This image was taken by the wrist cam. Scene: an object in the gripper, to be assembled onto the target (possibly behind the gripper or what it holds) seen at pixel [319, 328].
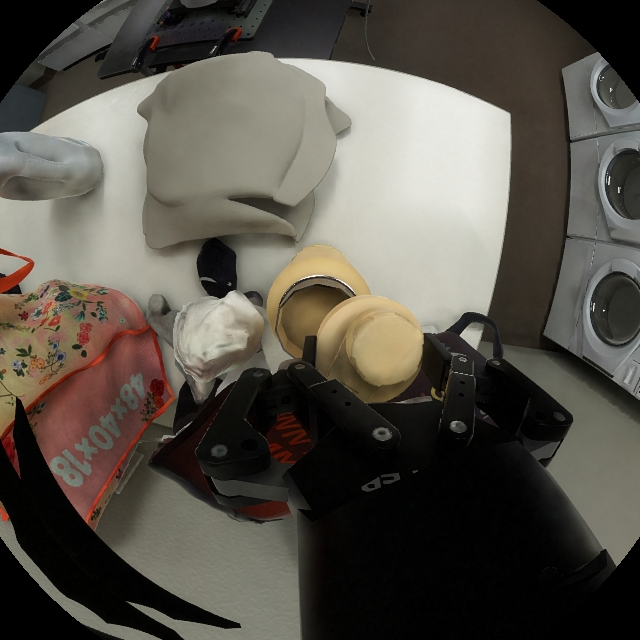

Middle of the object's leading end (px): [366, 345]
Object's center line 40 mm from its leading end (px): [380, 366]
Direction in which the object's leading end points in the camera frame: [-0.02, -0.18, 0.98]
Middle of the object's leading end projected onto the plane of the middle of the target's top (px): [364, 339]
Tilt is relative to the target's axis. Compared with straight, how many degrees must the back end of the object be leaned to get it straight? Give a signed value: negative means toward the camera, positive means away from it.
+8.3°
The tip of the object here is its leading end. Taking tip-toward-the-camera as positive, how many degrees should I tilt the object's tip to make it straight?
8.3 degrees
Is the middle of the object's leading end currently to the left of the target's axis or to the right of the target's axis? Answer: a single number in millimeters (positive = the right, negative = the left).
29.2
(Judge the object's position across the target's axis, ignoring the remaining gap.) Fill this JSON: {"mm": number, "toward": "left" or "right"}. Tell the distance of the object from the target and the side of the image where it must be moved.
{"mm": 29.2, "toward": "left"}
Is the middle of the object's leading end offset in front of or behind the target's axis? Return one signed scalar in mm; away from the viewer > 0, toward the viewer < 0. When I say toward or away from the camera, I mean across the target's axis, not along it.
15.1
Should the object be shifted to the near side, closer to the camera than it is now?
Yes
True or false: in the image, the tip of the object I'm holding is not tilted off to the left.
False
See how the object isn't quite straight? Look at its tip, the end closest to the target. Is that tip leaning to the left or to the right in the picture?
Left
